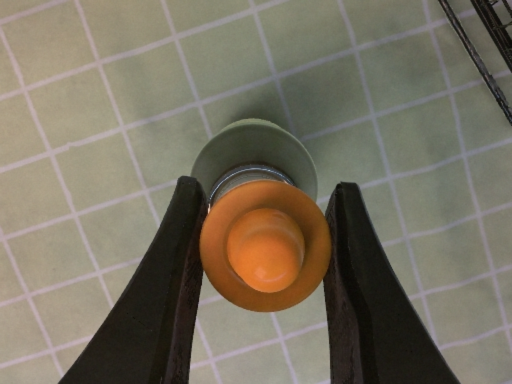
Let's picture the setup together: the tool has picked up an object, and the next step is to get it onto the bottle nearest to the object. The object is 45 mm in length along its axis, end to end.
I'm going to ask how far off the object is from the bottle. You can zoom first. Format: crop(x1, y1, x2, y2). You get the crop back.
crop(80, 104, 360, 384)
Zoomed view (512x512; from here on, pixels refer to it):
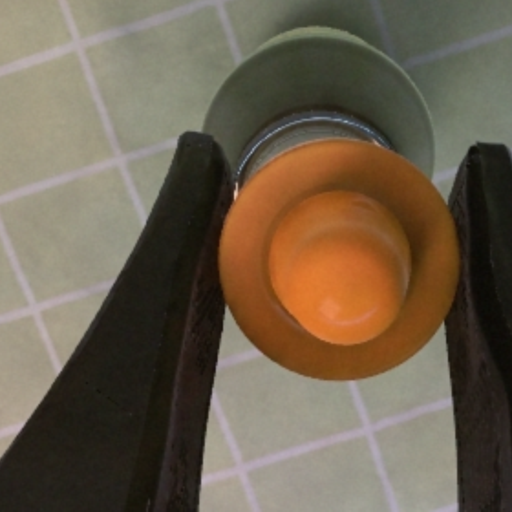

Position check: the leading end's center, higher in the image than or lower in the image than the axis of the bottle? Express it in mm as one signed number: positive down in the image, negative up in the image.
0

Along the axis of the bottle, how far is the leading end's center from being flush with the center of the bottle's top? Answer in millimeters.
Hard to tell when looking along the axis: about 17 to 33 mm. A side view would settle it.
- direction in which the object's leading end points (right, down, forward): [-0.01, 0.01, 1.00]
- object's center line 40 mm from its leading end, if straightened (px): (347, 359)
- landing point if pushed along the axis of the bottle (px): (331, 204)
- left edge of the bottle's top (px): (245, 204)

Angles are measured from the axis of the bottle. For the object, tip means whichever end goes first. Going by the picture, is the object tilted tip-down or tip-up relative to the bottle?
tip-down

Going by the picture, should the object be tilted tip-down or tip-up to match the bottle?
tip-up
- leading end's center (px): (336, 247)
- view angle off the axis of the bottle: 13°
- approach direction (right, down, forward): [-0.01, -0.17, 0.98]
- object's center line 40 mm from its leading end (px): (346, 284)
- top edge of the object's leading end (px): (336, 137)
